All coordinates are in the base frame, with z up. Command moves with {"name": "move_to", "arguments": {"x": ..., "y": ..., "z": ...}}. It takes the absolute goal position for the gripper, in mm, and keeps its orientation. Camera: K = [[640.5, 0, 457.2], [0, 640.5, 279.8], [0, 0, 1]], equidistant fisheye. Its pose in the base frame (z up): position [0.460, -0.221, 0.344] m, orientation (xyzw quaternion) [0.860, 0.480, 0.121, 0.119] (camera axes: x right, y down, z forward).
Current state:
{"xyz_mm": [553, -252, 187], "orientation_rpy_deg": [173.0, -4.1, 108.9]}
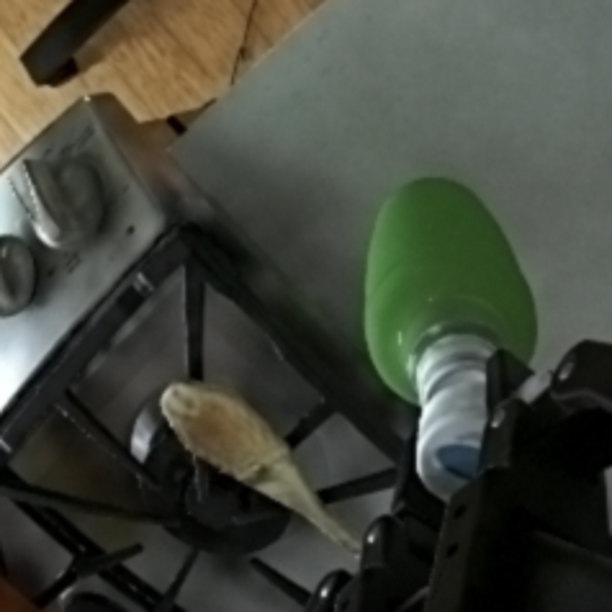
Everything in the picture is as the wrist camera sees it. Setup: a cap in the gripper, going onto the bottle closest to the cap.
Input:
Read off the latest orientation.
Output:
[173.0, -4.1, 108.9]
